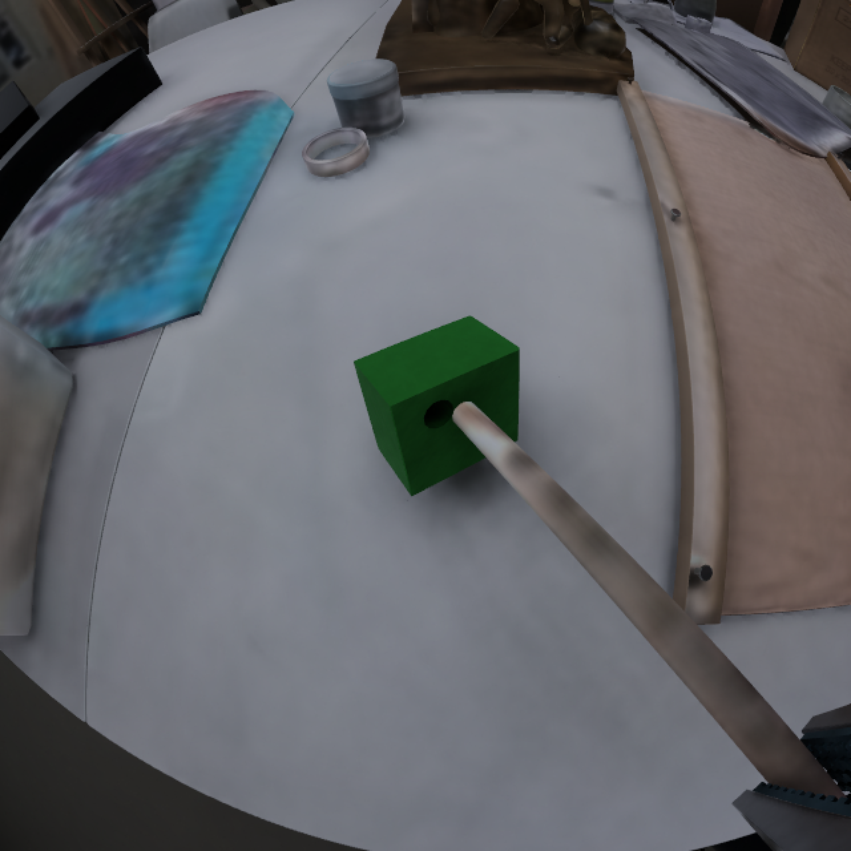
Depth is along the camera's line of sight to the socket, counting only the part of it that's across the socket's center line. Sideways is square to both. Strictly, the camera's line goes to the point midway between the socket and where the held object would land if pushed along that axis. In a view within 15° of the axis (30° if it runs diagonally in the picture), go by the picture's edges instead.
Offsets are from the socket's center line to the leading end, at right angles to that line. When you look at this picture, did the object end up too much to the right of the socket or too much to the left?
right
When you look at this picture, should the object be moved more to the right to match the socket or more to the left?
left
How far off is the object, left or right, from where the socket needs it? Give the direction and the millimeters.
6.1 mm right
